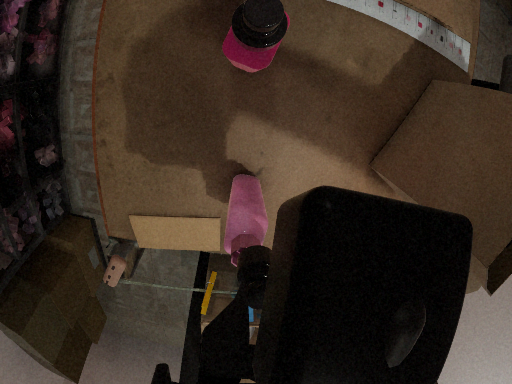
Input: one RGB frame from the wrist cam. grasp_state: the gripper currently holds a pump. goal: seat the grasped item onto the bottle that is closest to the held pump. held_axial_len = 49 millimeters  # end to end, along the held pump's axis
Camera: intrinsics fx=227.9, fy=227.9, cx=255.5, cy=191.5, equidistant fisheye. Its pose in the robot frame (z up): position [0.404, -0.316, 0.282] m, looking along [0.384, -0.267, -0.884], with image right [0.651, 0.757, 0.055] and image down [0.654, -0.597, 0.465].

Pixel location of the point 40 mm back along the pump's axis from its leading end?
[259, 292]
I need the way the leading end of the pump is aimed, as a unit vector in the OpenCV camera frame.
[-0.06, -0.35, 0.94]
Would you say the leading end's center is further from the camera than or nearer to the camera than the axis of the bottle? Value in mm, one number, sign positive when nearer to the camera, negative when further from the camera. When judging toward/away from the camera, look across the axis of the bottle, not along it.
0.2
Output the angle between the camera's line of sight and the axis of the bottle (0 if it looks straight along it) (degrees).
44 deg
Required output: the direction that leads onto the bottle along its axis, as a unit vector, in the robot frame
[0.00, 0.00, -1.00]
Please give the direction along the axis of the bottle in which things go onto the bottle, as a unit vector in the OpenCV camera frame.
[-0.05, -0.46, 0.88]
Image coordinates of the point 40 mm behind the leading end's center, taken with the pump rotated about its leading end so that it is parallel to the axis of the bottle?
[259, 297]
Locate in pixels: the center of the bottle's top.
[246, 258]
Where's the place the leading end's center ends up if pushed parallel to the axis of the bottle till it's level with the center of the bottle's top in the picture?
[256, 258]
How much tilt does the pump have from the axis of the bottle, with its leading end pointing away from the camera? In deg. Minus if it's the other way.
7
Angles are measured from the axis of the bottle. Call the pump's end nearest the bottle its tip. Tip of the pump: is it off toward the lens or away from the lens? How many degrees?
Away from the lens, 7°
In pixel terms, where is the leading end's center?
[256, 261]
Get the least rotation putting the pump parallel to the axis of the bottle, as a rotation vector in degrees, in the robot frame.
[5, 6, 0]
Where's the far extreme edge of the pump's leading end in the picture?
[257, 275]
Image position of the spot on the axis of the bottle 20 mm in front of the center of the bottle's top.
[246, 275]
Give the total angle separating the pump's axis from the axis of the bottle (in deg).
7 deg
